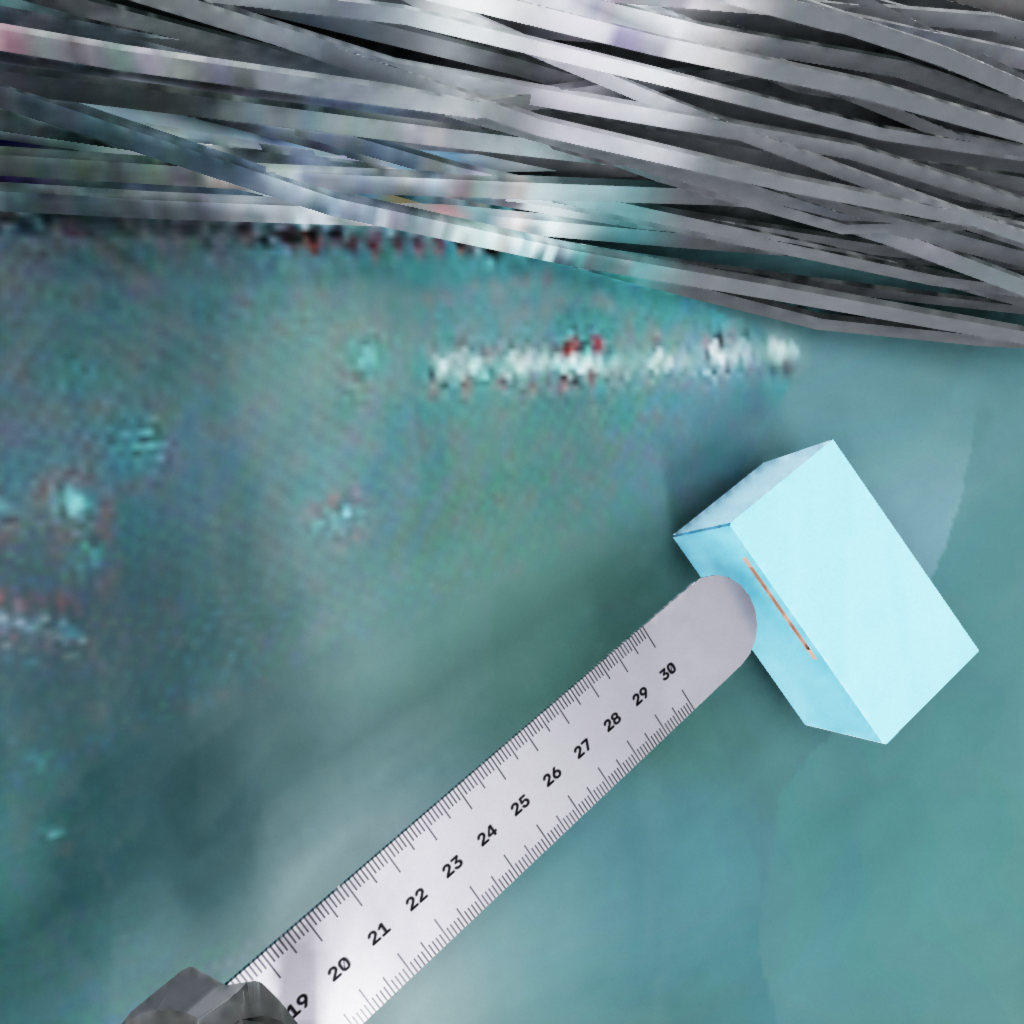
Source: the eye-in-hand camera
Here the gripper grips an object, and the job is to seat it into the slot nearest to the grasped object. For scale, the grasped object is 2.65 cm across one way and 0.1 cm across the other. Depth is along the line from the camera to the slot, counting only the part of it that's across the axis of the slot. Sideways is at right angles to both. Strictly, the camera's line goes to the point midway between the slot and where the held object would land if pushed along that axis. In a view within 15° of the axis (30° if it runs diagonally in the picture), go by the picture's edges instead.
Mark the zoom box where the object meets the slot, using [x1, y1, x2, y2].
[480, 410, 890, 820]
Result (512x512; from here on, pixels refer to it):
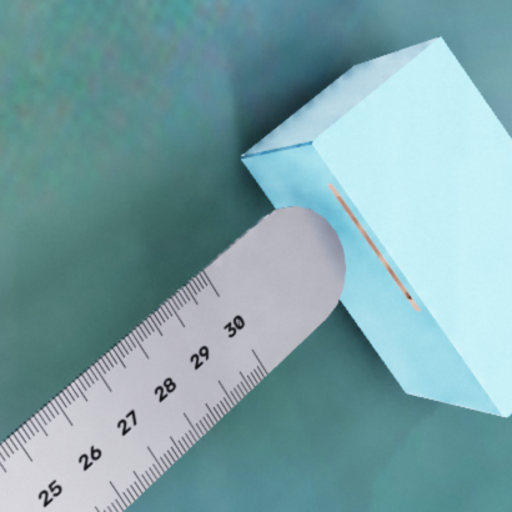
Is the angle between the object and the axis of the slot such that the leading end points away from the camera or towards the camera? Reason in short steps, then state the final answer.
Leading end at (335, 231)
50 mm back along its center line: (171, 379)
If it were straight, that would be at (164, 379)
The difference has a component of 4.7 px towards the camera
At about 1.05 px/mm, that's 4.7 / 1.05 = 4.5 mm
Its rear end leans asin(4.5 / 50) = 5° that way, so its leading end points away from the camera
=> Away
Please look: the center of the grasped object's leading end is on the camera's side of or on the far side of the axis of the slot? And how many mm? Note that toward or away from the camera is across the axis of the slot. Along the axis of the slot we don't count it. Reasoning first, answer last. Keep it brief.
Leading end at (335, 231), slot at (374, 247)
Gap along the axis ≈ 3.1 mm
Pushed straight in, it lands at (345, 223)
Its miss has a component of 4.1 px away from the camera
Scale that way ≈ 2.06 px/mm
Offset = 4.1 / 2.06 = 2.0 mm
=> Far side, 2.0 mm
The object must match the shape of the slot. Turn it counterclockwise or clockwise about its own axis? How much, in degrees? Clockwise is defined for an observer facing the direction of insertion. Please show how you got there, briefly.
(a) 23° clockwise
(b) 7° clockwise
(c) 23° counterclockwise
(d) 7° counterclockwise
Across its leading end, its midline runs from (322, 210) to (347, 253)
Matched to the slot, that would run from (320, 210) to (350, 253)
So it's rolled about 7° clockwise
=> d
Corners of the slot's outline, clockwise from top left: (335, 196), (340, 196), (412, 299), (407, 298)
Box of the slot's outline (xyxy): [335, 196, 412, 299]
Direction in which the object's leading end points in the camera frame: [0.76, -0.55, 0.35]
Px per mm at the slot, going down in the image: 4.9
